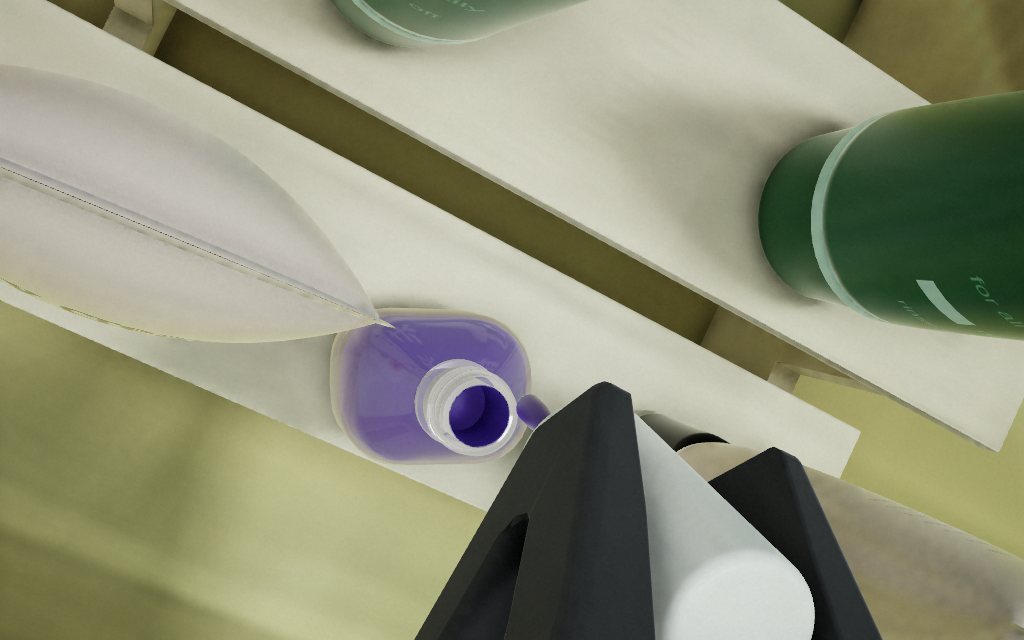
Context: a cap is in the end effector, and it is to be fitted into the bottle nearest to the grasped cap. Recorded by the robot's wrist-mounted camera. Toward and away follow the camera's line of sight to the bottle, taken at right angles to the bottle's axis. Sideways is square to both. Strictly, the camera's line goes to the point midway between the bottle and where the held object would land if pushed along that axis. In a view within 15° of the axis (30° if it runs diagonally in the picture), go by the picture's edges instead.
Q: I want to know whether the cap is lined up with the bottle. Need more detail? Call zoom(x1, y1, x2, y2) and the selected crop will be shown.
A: zoom(390, 300, 620, 530)
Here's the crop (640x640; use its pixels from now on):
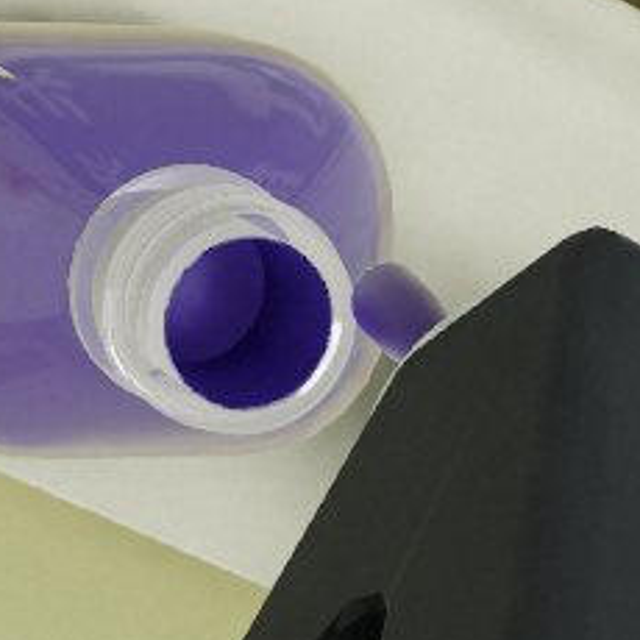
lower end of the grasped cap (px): (381,292)
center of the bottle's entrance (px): (249,323)
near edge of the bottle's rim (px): (178,283)
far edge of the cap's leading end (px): (412,310)
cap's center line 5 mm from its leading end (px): (407,319)
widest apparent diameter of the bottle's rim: 172 px
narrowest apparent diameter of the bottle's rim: 161 px
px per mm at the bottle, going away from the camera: 18.0
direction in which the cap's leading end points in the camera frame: [-0.25, -0.20, 0.95]
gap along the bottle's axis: 6.0 mm
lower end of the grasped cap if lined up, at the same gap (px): (282,344)
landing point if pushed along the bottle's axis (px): (345,273)

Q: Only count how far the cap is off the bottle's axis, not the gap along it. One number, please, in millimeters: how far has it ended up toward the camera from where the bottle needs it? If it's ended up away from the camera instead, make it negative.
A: -3.2 mm

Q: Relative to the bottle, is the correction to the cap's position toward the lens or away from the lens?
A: Toward the lens
